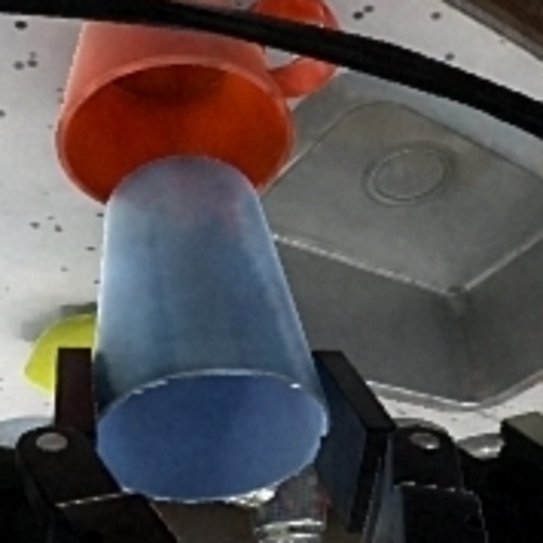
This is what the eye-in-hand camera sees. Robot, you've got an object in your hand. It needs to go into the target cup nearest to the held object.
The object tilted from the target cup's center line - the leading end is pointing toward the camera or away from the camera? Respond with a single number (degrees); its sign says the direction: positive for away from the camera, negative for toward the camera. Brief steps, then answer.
If it were straight, the object would be seen about 53° from end-on
It's seen about 43° from end-on
Its rear end leans 53 - 43 = 10° toward the camera, so its leading end points away from the camera
Answer: 10

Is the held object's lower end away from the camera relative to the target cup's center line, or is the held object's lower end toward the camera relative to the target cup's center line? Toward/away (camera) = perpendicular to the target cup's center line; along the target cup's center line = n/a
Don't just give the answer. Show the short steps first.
Leading end at (182, 213), target cup at (176, 146)
Gap along the axis ≈ 11.9 mm
Pushed straight in, it lands at (179, 176)
Its miss has a component of 29.3 px away from the camera
Scale that way ≈ 2.61 px/mm
Offset = 29.3 / 2.61 = 11.2 mm
Answer: Away

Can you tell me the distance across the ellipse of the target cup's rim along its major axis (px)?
221 px

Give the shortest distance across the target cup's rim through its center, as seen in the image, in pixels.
147 px

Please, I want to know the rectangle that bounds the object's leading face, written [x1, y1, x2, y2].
[105, 152, 258, 266]

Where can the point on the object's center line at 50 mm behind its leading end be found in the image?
(202, 380)

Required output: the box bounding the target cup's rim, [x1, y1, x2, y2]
[64, 65, 285, 213]

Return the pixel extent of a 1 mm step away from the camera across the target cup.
2.7

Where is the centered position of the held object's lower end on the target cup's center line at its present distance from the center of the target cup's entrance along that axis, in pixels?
(179, 184)

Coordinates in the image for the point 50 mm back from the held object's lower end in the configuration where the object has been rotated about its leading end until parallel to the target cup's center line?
(196, 400)

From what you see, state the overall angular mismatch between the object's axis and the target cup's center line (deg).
10°
